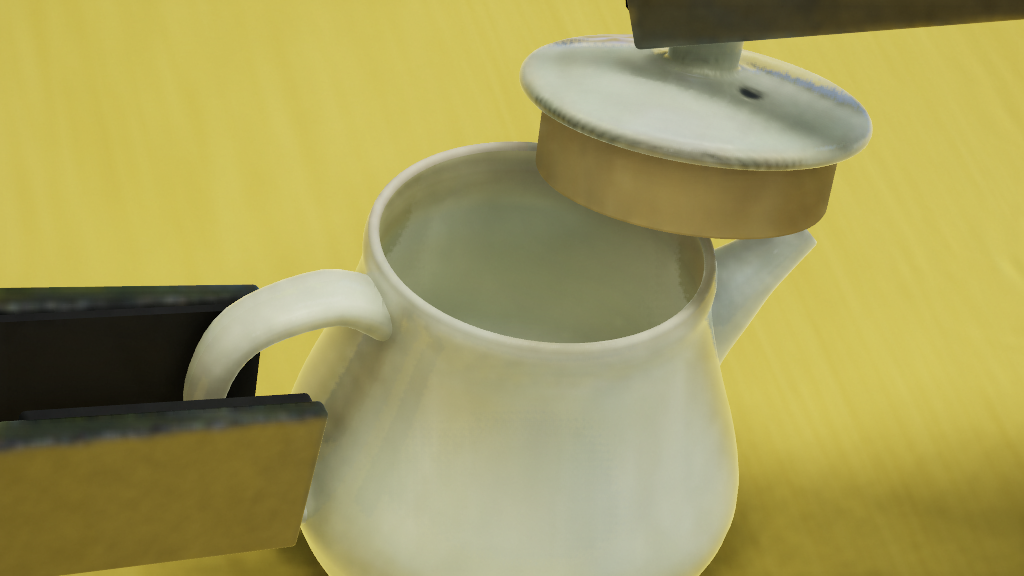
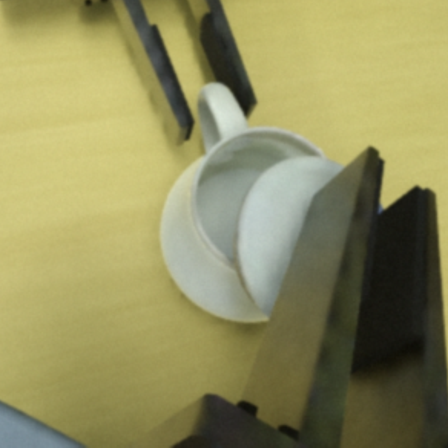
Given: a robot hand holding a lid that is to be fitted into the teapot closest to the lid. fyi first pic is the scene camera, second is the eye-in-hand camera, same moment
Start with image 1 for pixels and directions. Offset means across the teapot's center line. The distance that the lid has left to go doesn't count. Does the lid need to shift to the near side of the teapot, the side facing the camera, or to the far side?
near
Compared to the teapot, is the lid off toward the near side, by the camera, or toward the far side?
Toward the far side, 11.2 mm.
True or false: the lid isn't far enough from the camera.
False
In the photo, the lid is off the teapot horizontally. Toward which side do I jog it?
The left side
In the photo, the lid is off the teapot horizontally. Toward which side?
The right side
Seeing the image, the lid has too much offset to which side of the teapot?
The right
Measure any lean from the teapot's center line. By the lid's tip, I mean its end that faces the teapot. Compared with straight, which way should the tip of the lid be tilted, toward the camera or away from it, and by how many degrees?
Away from the camera, 15°
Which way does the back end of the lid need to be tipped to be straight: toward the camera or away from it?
The back end needs to be tipped toward the camera.
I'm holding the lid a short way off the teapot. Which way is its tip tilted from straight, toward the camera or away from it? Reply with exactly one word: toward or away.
toward
